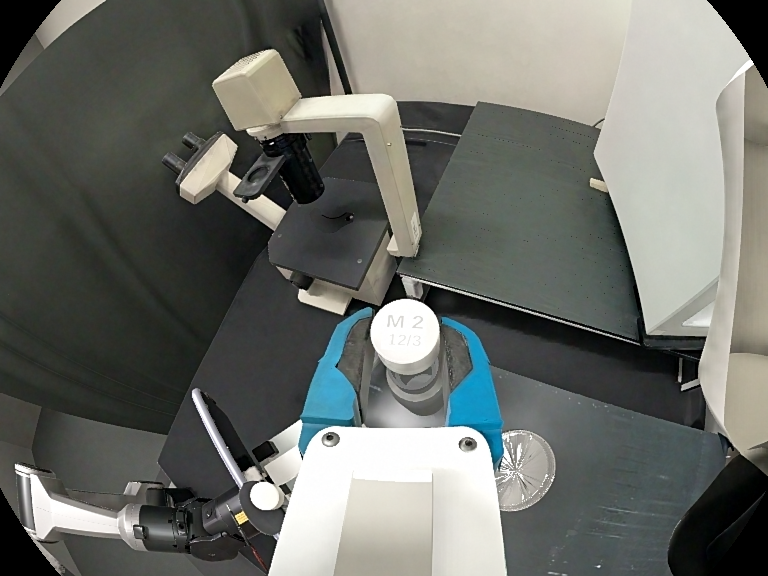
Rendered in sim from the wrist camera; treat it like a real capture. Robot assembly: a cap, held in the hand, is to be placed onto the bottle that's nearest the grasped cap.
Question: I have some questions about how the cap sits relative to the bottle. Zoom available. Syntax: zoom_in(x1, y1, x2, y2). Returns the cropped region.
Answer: zoom_in(360, 280, 490, 410)
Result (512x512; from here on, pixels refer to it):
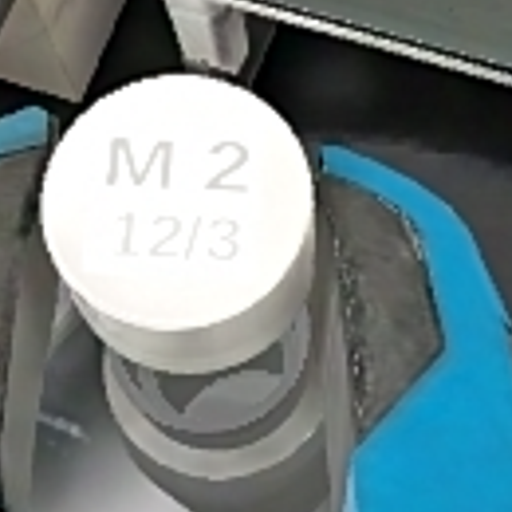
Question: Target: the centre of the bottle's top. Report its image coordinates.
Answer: [206, 331]
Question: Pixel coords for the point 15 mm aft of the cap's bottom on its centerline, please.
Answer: [182, 222]
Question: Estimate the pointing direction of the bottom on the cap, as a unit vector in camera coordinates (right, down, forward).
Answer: [0.17, 0.46, 0.87]
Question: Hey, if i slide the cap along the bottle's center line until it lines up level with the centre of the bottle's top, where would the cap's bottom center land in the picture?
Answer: [197, 267]
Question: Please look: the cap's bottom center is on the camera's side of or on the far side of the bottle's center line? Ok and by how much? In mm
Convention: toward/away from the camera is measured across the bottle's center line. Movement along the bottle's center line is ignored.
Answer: 11 mm to the far side
